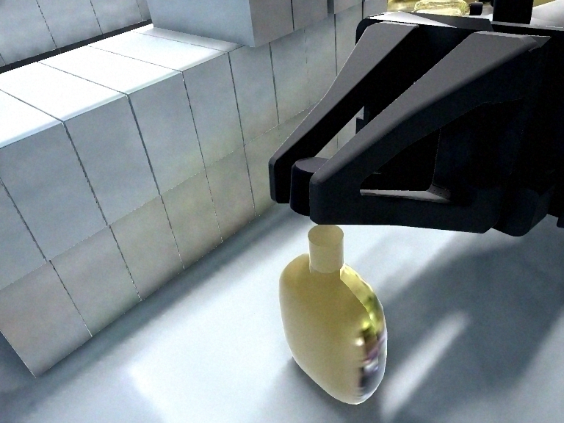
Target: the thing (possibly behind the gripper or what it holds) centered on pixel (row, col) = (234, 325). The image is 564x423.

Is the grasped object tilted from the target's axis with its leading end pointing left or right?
Left
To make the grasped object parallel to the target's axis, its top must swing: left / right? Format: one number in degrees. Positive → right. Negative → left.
-8
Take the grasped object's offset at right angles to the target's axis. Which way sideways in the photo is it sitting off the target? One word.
left
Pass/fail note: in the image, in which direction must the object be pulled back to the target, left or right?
Right
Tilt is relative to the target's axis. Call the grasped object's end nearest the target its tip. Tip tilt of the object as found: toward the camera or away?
As found, the tip is tilted 11° toward the camera.
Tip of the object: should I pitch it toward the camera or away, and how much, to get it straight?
Away, 11°
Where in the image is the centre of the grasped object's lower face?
(313, 207)
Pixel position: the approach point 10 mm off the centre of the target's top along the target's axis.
(324, 210)
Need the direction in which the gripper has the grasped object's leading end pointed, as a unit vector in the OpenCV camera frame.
[-0.04, 0.89, 0.45]
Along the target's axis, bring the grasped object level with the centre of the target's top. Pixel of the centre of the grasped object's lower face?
(315, 233)
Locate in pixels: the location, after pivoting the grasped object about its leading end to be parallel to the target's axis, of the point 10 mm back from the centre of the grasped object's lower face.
(312, 180)
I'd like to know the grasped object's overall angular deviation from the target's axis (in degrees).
13°
